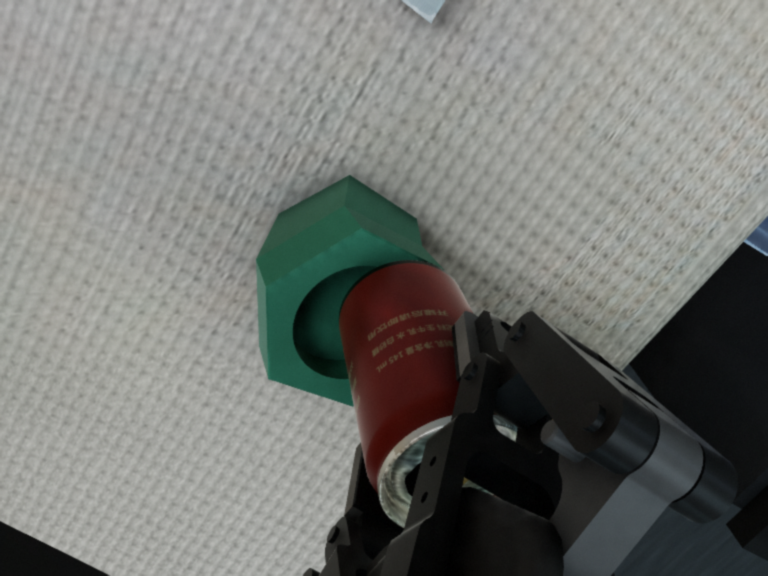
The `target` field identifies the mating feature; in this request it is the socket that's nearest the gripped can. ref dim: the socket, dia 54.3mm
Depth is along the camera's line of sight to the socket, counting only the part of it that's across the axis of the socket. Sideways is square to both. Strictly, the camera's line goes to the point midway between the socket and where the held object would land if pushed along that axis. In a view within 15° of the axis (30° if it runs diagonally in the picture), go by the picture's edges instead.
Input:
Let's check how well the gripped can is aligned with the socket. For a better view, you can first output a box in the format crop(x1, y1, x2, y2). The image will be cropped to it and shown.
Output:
crop(200, 140, 540, 480)
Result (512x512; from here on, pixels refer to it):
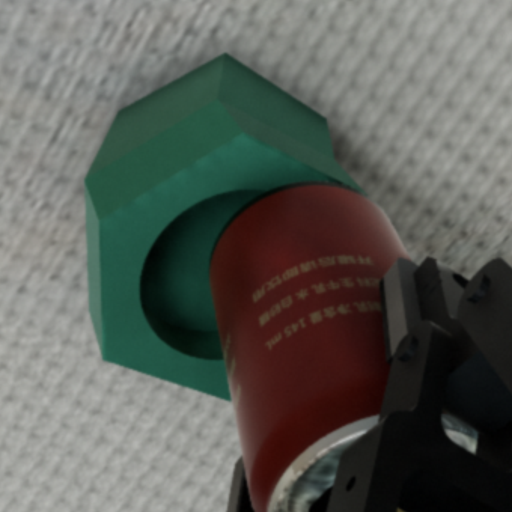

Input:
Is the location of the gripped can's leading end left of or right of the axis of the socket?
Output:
right

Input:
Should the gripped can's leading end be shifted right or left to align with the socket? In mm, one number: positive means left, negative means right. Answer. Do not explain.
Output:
18

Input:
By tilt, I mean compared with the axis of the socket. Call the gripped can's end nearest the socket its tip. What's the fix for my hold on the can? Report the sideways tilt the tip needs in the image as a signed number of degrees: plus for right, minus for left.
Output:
-9°

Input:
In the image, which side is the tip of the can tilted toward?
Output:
Right

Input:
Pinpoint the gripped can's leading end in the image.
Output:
(303,263)

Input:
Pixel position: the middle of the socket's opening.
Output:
(237,278)

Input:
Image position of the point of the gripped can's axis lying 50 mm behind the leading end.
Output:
(346,385)

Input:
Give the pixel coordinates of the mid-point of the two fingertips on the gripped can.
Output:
(351,391)

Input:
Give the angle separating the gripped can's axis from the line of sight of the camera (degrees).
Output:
36°

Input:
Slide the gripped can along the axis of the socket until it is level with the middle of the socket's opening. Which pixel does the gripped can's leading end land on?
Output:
(296,252)

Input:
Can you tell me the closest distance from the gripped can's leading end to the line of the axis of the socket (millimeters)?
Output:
18 mm
